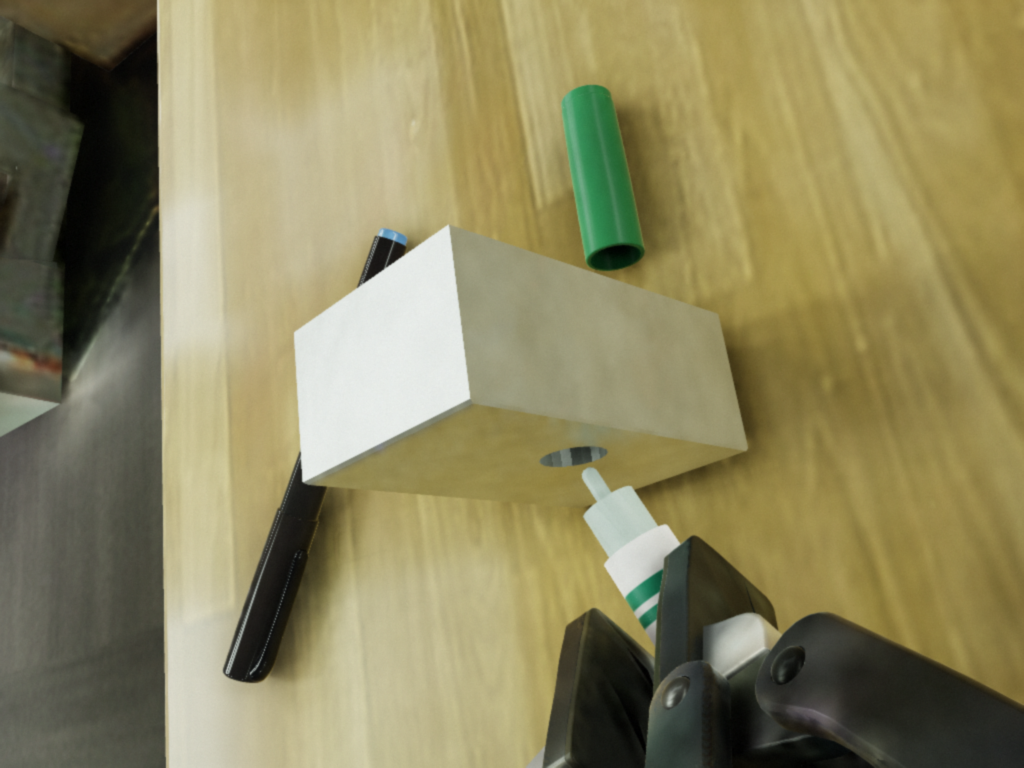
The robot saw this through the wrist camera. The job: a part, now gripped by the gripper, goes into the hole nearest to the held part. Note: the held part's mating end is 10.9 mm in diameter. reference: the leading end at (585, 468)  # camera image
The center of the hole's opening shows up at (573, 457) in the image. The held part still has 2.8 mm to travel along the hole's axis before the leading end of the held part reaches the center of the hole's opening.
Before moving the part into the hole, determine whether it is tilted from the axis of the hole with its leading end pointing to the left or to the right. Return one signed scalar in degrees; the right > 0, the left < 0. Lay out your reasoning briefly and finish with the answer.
Leading end at (585, 468)
20 mm back along its center line: (642, 555)
If it were straight, that would be at (602, 571)
The difference has a component of 42.2 px to the right
At about 5.35 px/mm, that's 42.2 / 5.35 = 7.9 mm
Its rear end leans asin(7.9 / 20) = 23° that way, so its leading end points to the left
Answer: -23
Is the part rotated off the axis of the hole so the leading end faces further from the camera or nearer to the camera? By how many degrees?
2° further
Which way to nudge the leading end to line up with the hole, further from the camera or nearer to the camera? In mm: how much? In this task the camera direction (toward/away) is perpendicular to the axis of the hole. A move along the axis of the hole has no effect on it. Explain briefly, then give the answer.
Leading end at (585, 468), hole at (573, 457)
Gap along the axis ≈ 2.8 mm
Pushed straight in, it lands at (583, 454)
Its miss has a component of 0.5 px nearer to the camera
Scale that way ≈ 1.33 px/mm
Offset = 0.5 / 1.33 = 0.4 mm
Answer: 0.4 mm further
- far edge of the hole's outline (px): (575, 465)
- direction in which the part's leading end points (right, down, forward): [-0.50, -0.78, 0.36]
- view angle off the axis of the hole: 75°
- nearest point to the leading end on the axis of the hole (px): (575, 470)
